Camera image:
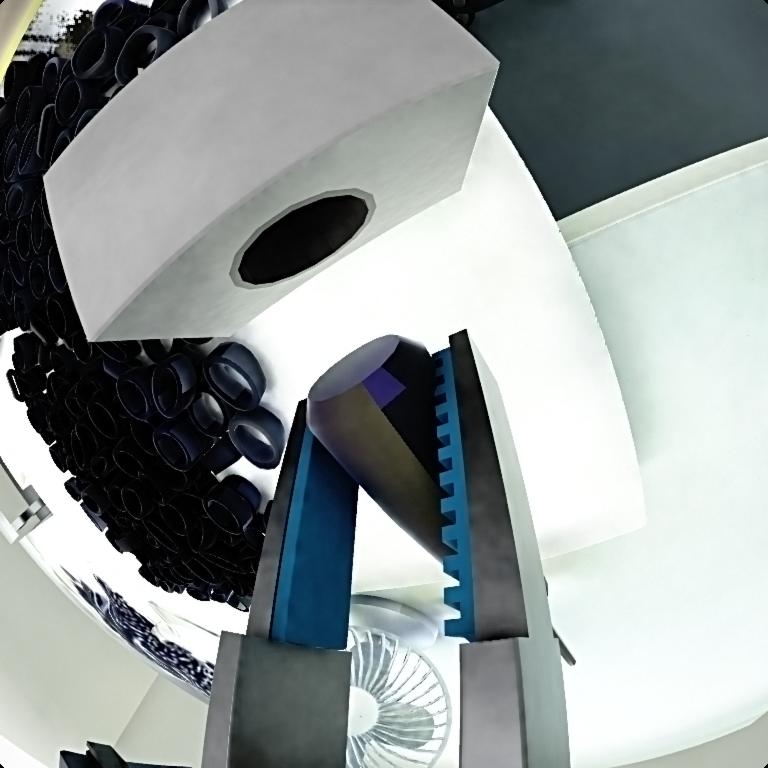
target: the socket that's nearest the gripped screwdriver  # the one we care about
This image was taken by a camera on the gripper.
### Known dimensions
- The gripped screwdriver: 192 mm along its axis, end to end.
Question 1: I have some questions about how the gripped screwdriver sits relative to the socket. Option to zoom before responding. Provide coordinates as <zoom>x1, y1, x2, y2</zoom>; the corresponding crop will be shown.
<zoom>40, 90, 500, 550</zoom>
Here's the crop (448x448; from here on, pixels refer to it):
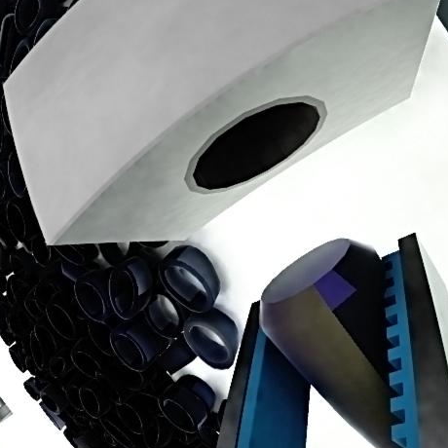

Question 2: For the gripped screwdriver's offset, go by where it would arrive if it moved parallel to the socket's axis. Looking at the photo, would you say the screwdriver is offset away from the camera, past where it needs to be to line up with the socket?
No

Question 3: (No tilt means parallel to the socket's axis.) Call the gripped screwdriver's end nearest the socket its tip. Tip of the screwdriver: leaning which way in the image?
Left

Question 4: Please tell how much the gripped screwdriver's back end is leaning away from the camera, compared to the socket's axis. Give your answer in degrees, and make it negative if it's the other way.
17

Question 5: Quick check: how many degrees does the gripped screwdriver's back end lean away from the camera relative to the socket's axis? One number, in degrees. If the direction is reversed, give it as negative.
17

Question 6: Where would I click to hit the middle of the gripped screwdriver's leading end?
(302, 267)

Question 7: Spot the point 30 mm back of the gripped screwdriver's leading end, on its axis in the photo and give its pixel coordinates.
(382, 376)

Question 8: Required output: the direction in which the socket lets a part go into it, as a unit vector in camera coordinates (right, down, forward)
[-0.52, -0.85, -0.07]

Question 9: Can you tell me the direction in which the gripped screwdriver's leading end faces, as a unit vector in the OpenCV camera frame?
[-0.54, -0.77, -0.35]

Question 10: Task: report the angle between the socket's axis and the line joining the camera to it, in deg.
69°

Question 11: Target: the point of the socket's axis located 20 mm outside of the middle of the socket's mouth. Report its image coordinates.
(309, 232)

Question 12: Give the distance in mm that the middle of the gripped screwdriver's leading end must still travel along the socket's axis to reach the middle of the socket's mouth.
25.1 mm
